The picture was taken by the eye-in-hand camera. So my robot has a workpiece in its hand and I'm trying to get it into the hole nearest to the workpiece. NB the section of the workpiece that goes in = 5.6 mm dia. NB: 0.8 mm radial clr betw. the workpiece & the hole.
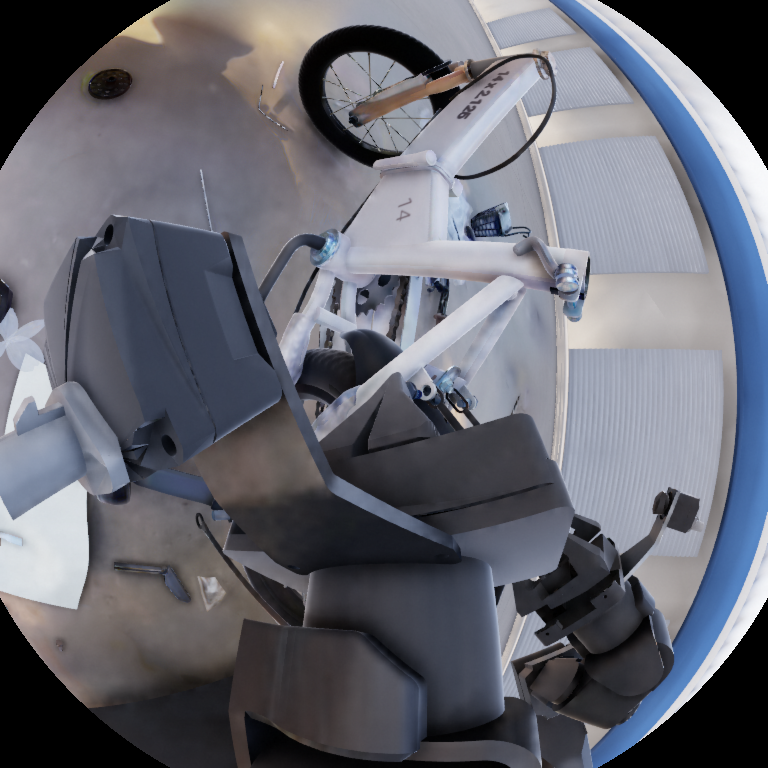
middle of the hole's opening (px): (425, 390)
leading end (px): (417, 394)
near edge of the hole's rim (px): (430, 391)
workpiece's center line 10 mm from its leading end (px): (411, 392)
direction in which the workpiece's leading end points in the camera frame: [0.45, 0.12, 0.89]
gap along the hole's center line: 2.9 mm
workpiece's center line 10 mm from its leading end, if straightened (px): (409, 392)
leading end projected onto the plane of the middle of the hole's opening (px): (420, 395)
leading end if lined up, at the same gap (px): (423, 390)
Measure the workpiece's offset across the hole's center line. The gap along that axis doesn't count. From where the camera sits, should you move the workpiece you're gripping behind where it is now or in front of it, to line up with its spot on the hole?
In front
